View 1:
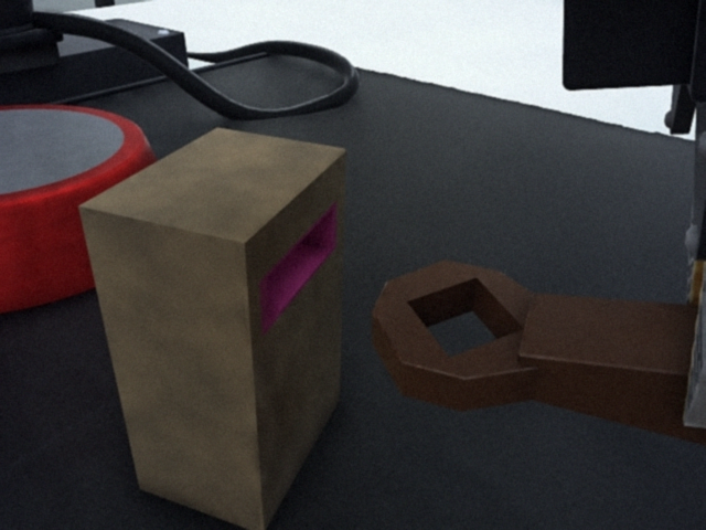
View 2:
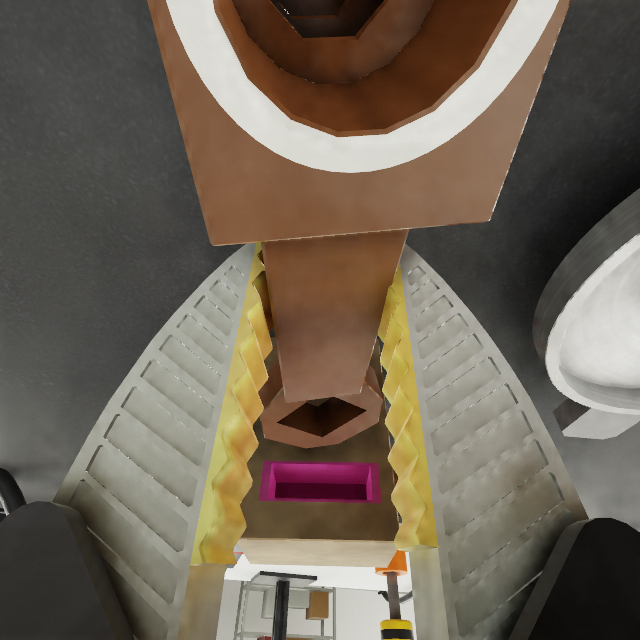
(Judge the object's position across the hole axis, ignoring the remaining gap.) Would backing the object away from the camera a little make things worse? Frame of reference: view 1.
Yes
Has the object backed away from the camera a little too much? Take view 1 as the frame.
Yes
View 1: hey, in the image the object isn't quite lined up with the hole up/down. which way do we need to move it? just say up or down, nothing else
up
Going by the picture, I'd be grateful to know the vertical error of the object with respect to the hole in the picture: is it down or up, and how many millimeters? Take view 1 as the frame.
Down, 7 mm
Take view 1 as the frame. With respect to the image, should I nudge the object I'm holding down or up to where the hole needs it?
up
